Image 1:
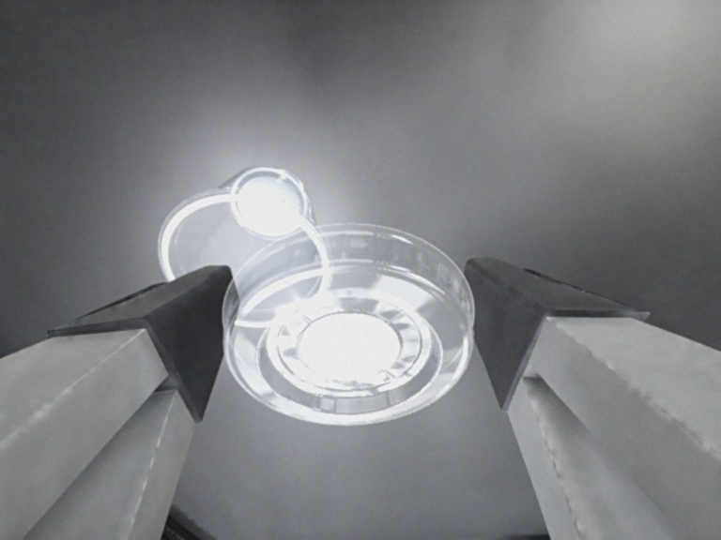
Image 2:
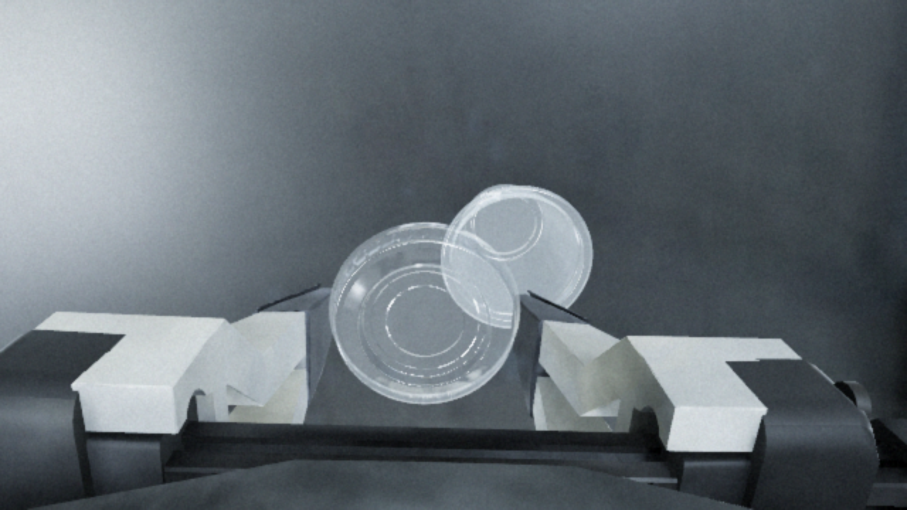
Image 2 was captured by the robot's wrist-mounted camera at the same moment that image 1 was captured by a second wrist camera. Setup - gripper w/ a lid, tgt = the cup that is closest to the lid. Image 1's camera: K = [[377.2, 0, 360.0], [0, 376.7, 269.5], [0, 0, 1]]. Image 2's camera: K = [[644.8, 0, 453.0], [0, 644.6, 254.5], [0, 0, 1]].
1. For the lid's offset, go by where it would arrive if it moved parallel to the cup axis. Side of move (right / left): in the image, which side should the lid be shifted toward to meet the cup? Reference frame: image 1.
Left

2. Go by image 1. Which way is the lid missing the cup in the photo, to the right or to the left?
It's missing it to the right.

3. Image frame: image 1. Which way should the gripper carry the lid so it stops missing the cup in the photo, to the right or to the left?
It should carry it to the left.

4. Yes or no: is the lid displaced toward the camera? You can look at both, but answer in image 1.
Yes

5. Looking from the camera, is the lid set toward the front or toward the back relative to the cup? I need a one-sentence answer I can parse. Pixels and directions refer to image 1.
It is set toward the front.
